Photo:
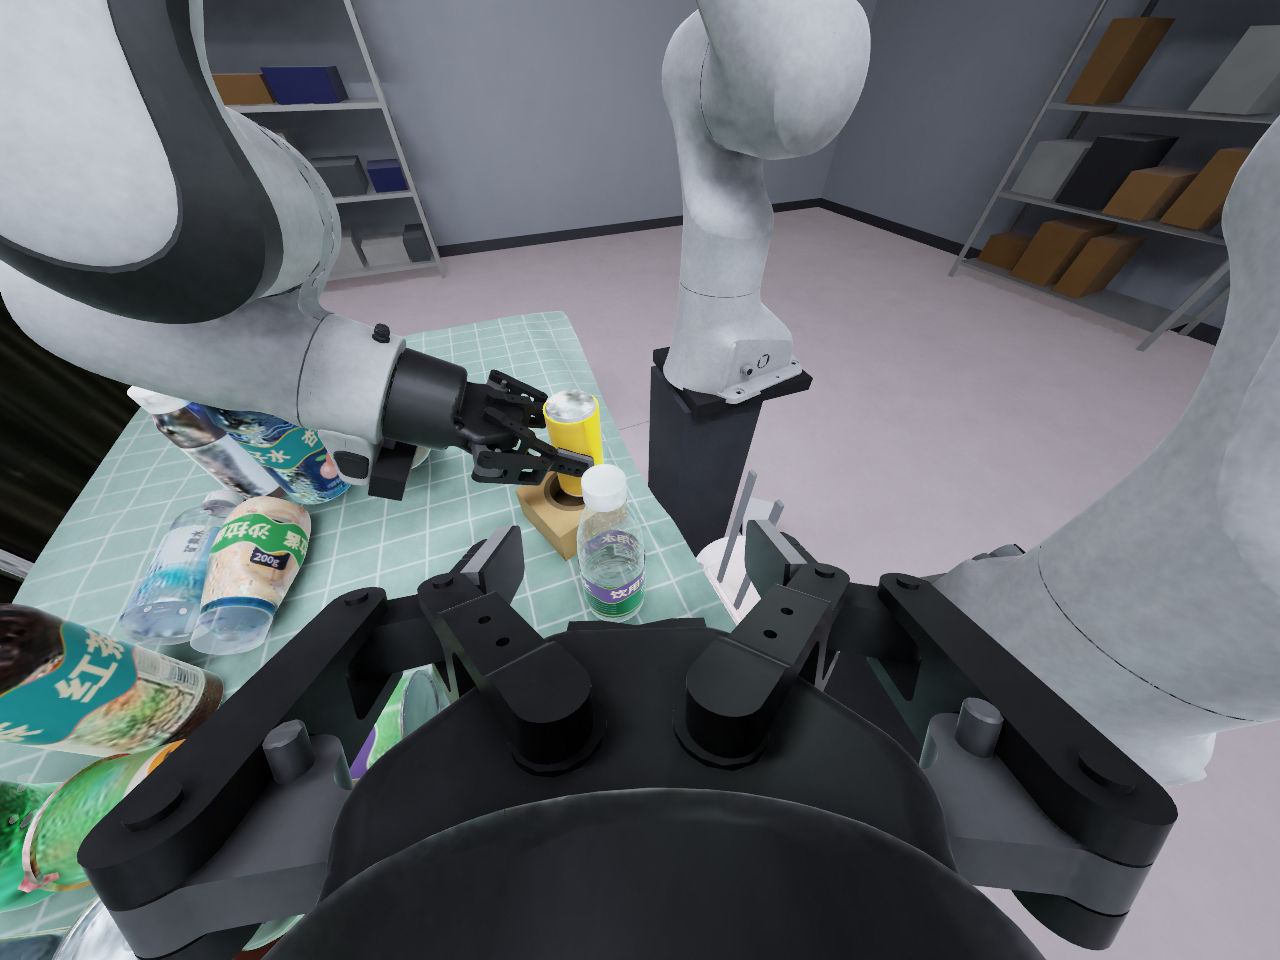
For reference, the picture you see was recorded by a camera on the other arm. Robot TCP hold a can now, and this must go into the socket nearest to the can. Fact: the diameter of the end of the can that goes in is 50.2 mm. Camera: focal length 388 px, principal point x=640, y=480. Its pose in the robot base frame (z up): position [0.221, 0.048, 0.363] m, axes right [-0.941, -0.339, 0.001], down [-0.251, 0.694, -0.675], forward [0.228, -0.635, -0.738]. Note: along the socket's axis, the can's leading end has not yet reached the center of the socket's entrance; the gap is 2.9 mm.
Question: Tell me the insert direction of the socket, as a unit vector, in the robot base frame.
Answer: [0.00, 0.00, -1.00]
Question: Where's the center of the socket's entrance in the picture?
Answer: x=574, y=487
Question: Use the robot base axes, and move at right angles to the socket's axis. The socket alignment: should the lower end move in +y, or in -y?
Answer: +y
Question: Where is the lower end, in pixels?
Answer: x=582, y=479
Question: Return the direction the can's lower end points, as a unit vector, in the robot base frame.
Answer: [0.00, 0.01, -1.00]
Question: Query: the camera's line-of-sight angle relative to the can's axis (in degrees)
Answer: 44 degrees
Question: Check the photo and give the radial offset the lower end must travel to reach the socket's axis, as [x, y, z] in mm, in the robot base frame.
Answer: [4.6, 10.3, 0.0]
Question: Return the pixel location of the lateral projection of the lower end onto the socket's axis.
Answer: x=574, y=485
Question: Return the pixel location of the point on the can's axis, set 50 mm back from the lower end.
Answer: x=577, y=445
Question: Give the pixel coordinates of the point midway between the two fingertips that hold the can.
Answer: x=583, y=447
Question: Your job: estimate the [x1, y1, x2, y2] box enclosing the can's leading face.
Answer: [559, 463, 605, 497]
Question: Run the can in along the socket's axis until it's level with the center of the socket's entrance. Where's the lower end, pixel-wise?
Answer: x=582, y=481
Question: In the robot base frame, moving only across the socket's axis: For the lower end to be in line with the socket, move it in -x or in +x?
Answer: +x
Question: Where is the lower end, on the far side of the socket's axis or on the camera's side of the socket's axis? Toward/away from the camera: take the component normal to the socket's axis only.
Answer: far side
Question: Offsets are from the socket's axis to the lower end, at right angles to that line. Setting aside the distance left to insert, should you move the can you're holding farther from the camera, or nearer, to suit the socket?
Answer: Nearer
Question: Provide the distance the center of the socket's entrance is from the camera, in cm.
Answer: 42.8 cm
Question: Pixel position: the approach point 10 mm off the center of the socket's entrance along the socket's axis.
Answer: x=573, y=480
